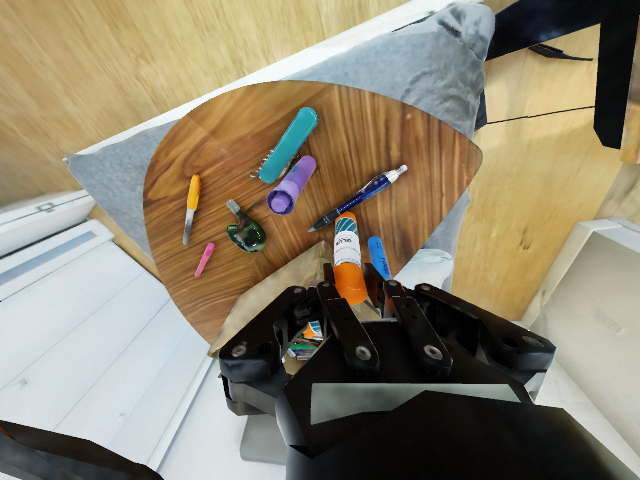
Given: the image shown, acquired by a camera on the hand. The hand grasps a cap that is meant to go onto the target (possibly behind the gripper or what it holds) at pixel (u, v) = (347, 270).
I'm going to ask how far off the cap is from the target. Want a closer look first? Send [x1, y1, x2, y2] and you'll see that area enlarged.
[300, 230, 400, 330]
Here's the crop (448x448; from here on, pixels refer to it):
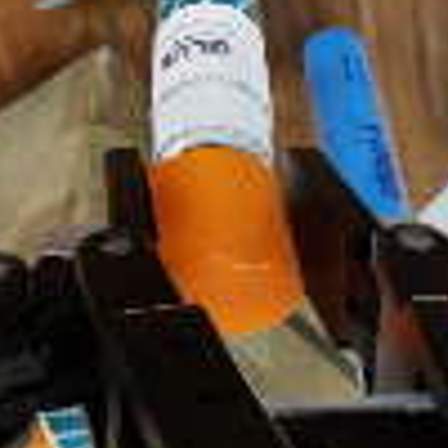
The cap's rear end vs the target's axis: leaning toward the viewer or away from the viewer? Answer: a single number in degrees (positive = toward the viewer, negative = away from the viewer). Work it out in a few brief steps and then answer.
If it were straight, the cap would be seen about 44° from end-on
It's seen about 54° from end-on
Its rear end leans 54 - 44 = 10° away from the viewer, so its leading end points toward the viewer
Final answer: -10
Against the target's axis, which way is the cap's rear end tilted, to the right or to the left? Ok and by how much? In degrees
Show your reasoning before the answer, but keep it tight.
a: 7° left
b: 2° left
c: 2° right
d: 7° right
Leading end at (206,190)
20 mm back along its center line: (220,278)
If it were straight, that would be at (207,267)
The difference has a component of 12.9 px to the right
At about 5.53 px/mm, that's 12.9 / 5.53 = 2.3 mm
Its rear end leans asin(2.3 / 20) = 7° that way, so its leading end points to the left
Final answer: d
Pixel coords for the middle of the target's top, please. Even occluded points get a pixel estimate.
(214,181)
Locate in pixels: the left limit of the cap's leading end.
(137,196)
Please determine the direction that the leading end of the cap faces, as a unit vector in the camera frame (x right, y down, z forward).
[-0.03, -0.68, 0.73]
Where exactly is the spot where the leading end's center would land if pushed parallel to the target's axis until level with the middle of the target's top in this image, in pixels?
(206,175)
